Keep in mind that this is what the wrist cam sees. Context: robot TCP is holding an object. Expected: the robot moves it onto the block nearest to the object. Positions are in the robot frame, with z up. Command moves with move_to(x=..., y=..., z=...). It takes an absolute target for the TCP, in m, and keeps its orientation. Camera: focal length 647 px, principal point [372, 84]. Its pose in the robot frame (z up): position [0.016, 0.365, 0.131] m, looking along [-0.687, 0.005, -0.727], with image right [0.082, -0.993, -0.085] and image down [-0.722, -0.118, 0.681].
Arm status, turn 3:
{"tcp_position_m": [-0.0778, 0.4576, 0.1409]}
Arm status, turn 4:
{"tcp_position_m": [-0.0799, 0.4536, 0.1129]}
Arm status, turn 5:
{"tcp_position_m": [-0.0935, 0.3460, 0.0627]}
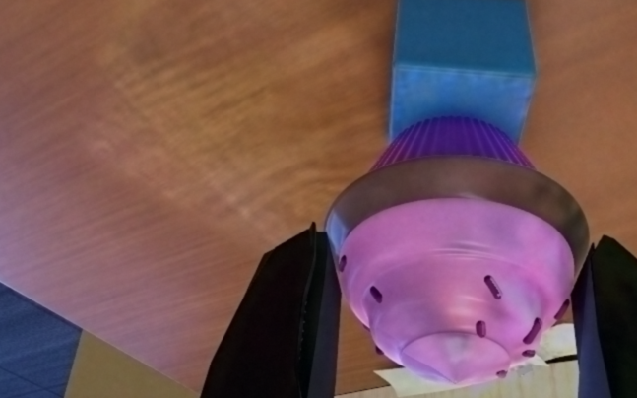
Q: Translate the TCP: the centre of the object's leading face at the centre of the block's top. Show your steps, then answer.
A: Now at [-0.0935, 0.3460, 0.0627]
Move by [-0.0039, -0.0004, -0.0019]
x: -0.0935 - 0.0039 = -0.0974
y: 0.3460 - 0.0004 = 0.3456
z: 0.0627 - 0.0019 = 0.0608
Final answer: move_to(x=-0.0974, y=0.3456, z=0.0608)
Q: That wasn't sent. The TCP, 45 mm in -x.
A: move_to(x=-0.1385, y=0.3460, z=0.0627)
